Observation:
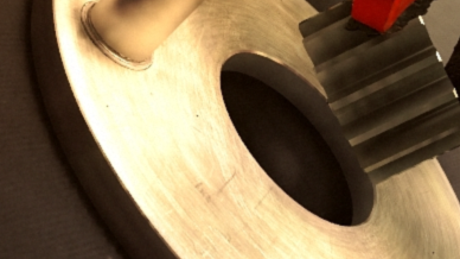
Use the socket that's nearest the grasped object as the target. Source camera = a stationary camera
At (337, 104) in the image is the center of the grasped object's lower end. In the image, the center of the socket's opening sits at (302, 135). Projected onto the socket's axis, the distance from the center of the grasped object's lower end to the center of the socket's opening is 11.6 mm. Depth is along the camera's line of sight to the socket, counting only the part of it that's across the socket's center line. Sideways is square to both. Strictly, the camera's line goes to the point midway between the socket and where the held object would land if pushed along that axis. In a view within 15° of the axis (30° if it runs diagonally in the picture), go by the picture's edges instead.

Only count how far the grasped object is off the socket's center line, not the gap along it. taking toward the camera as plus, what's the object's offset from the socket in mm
-1.3 mm
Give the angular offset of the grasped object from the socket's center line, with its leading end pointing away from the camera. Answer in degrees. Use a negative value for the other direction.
-18
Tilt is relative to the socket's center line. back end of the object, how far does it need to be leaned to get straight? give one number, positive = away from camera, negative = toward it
-18°
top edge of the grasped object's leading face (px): (298, 22)
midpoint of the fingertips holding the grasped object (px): (389, 81)
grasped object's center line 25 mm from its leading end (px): (434, 57)
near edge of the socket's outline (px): (262, 168)
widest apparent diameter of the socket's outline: 213 px
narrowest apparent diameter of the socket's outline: 93 px
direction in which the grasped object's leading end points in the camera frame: [-0.90, 0.42, 0.14]
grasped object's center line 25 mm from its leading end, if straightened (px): (416, 37)
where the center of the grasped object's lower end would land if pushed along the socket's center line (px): (303, 132)
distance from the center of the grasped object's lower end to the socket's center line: 1.3 mm
